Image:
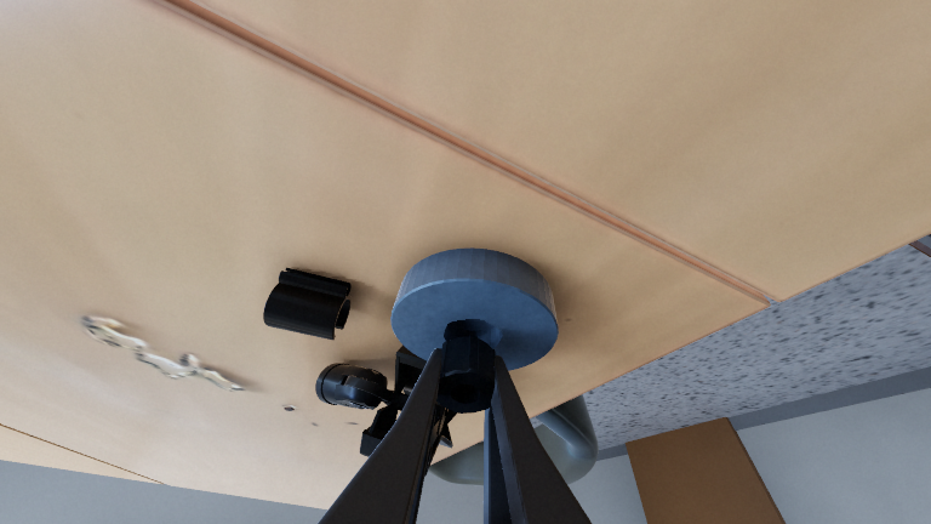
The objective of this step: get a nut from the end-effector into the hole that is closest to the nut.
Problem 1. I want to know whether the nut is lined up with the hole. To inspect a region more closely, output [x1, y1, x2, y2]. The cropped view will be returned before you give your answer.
[410, 300, 540, 430]
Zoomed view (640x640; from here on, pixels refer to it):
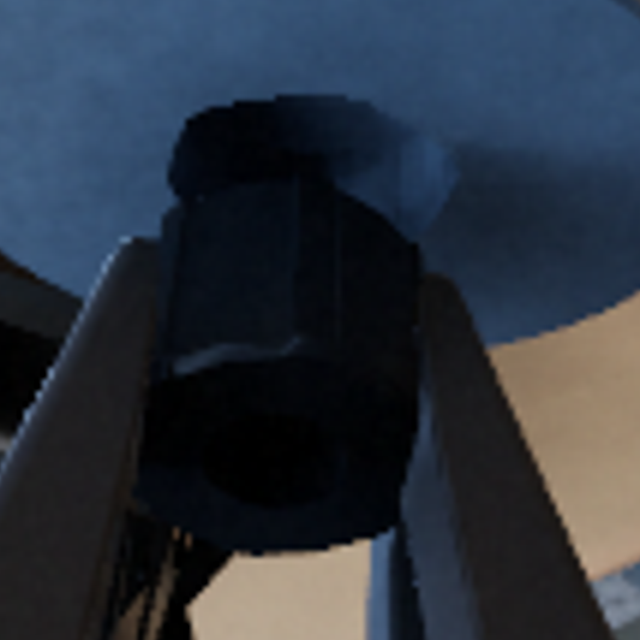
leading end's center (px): (282, 273)
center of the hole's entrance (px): (309, 178)
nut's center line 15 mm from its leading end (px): (274, 450)
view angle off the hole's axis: 58.7°
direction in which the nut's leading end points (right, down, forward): [0.04, -0.48, 0.88]
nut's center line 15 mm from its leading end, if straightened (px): (263, 481)
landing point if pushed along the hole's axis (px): (291, 184)
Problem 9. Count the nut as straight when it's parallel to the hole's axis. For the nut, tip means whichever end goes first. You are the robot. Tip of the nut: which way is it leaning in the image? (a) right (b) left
b
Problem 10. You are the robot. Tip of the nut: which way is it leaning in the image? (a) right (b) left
b
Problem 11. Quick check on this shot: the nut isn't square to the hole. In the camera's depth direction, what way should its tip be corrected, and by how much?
Toward the camera, 15.5°
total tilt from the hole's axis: 15.7°
